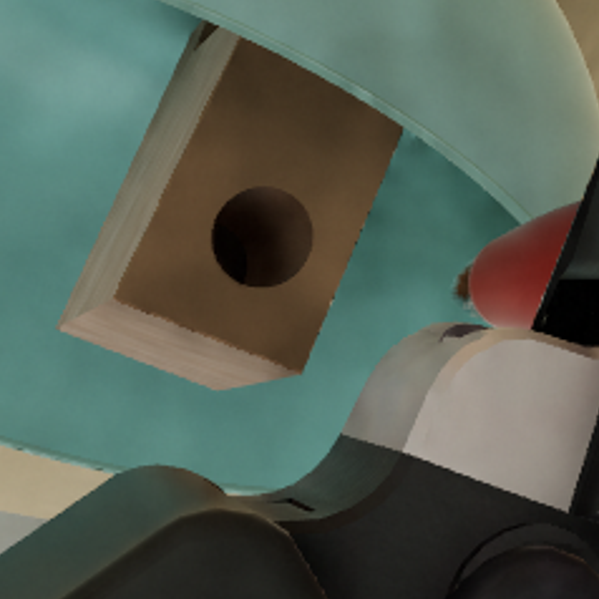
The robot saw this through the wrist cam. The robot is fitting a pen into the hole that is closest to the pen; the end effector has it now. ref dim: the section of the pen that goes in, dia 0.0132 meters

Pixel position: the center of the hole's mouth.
[263, 236]
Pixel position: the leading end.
[466, 292]
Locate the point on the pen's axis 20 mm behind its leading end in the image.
[530, 279]
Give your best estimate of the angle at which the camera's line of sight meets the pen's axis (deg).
20.0°
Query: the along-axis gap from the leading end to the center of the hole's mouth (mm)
57.0 mm
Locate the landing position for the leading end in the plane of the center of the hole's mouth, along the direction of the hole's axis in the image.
[325, 329]
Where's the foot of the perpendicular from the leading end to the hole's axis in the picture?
[388, 175]
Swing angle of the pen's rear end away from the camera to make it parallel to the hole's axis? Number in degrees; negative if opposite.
1.6
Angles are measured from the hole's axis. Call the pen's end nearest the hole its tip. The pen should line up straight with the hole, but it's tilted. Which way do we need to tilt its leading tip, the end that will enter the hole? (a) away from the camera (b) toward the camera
b
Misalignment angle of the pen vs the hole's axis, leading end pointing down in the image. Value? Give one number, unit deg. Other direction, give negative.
-1.2
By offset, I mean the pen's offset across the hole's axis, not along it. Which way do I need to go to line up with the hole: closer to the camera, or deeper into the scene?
Closer to the camera.
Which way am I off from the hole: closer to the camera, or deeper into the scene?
Deeper into the scene.
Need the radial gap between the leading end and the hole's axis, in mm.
16.5 mm
